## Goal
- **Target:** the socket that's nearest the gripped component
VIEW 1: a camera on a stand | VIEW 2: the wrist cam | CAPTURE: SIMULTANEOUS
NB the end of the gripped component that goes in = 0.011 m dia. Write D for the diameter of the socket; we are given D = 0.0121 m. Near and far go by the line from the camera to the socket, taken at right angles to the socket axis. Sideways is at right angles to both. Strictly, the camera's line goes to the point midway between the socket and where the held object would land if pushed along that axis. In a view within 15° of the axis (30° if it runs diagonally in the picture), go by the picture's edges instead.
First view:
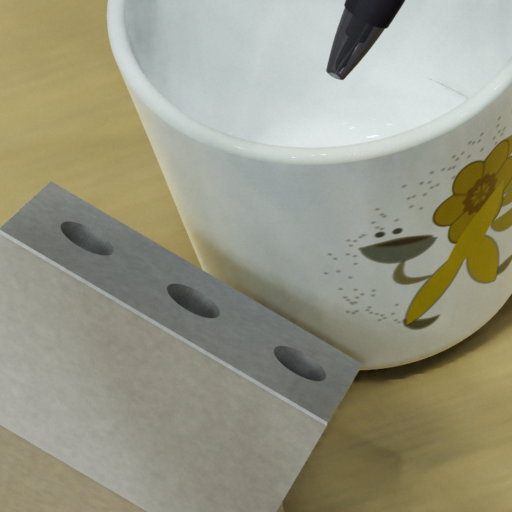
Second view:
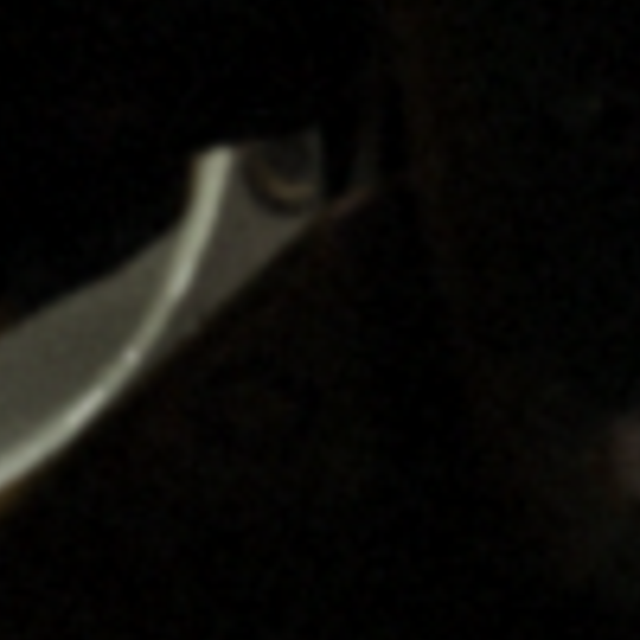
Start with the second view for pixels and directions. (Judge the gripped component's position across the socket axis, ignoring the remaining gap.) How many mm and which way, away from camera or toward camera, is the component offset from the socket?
2 mm away from the camera.
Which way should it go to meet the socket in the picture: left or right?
Right
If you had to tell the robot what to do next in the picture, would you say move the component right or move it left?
I'd say move it right.
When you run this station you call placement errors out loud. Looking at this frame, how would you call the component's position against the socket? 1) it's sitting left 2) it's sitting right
1
